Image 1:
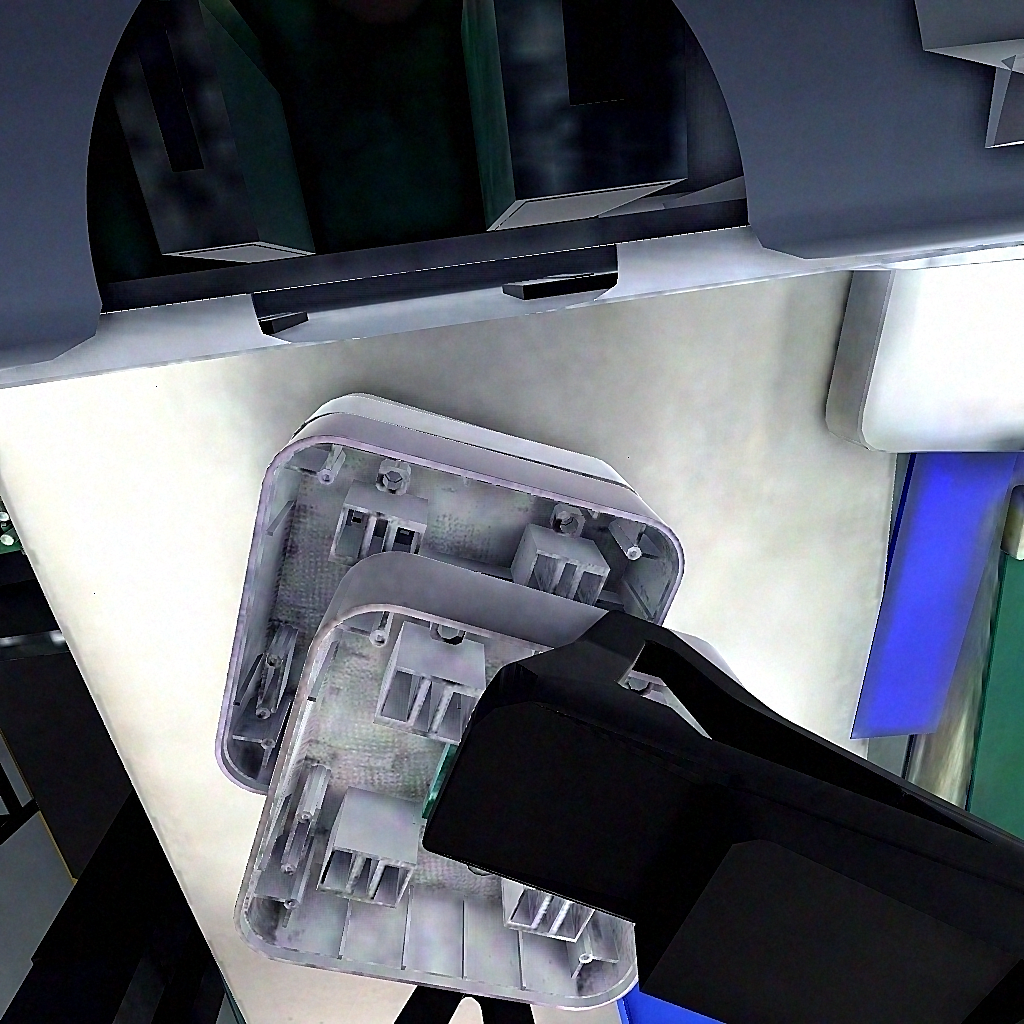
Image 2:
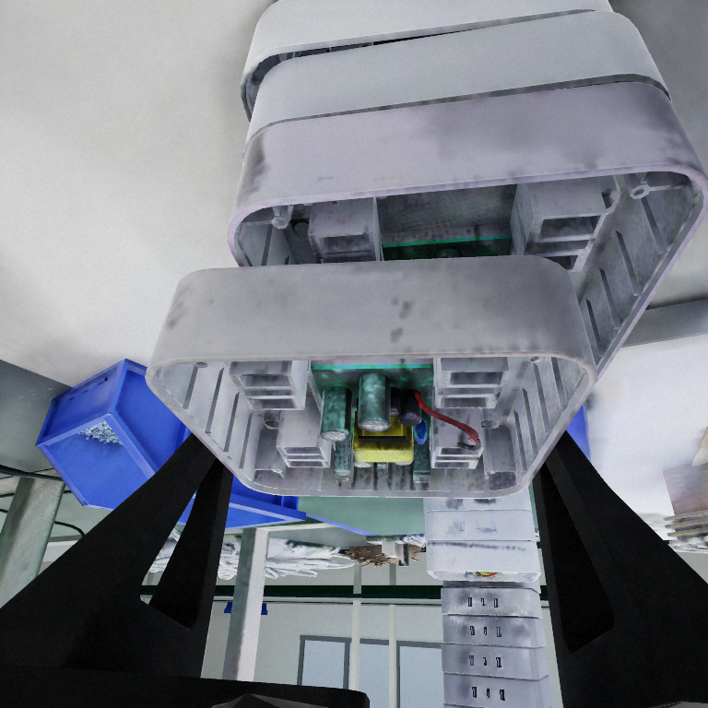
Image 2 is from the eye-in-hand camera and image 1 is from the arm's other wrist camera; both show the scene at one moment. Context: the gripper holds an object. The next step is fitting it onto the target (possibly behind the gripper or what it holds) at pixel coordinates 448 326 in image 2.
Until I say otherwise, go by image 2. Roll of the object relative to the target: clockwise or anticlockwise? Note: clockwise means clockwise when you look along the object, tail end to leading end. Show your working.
Across its leading end, its midline runs from [223, 372] to [538, 367]
Matched to the target, that would run from [226, 376] to [539, 363]
So it's rolled about 3° clockwise
=> Clockwise
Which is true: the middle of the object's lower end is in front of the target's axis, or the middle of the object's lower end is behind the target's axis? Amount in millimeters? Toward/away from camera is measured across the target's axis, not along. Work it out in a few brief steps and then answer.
Image 2: leading end at [374, 370], target at [448, 326]
Image 1: leading end at [492, 756], target at [446, 664]
Let g be the gap along the axis, d the offset away from image 2's camera, and s the offset to the right in image 2
s ≈ -20.6 mm
In image 2 it looks 11.3 mm out along the axis: 0.84 g + 0.53 d + 0.05 s = 11.3
In image 1 it looks 10.7 mm across the axis (right is positive): 0.95 d + 0.32 s = 10.7
Solving: g = 3.2 mm, d = 18.2 mm
=> Behind, 18.2 mm
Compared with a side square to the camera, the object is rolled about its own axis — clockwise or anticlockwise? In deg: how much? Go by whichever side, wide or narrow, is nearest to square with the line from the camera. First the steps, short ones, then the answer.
Across its leading end, its midline runs from [223, 372] to [538, 367]
Square to the camera, that would run from [219, 366] to [534, 374]
So it's rolled about 5° anticlockwise
=> Anticlockwise, 5 deg
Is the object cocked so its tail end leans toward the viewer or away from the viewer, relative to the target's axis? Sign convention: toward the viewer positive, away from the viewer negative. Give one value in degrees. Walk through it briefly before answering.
If it were straight, the object would be seen about 63° from end-on
It's seen about 60° from end-on
Its tail end leans 63 - 60 = 3° toward the viewer, so its leading end points away from the viewer
=> 3
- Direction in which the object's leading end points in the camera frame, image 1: [-0.07, -0.34, 0.94]
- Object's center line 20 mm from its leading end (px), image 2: [373, 433]
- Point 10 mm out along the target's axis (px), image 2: [451, 359]
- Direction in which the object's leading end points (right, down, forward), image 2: [0.04, -0.85, 0.53]
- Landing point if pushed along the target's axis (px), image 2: [375, 361]
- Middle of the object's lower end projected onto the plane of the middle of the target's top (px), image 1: [491, 747]
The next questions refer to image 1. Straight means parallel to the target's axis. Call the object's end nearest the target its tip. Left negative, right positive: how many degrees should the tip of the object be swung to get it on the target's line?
-3°
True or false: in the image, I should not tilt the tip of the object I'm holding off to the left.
False
